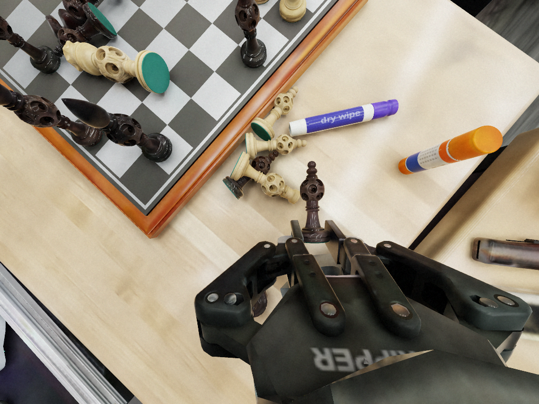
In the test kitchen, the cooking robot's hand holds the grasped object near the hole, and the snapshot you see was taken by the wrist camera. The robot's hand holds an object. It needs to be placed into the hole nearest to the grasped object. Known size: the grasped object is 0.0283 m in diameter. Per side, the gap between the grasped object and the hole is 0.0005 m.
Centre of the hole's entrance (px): x=321, y=273
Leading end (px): x=313, y=240
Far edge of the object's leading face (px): x=312, y=237
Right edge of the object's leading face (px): x=330, y=240
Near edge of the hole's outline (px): x=324, y=280
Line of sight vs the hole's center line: 69°
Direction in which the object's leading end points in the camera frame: [0.02, 1.00, -0.04]
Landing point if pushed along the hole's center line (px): x=322, y=270
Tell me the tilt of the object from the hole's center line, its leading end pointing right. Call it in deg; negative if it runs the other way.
-14
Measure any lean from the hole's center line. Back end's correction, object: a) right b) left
b
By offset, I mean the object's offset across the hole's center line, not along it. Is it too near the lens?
No
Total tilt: 14°
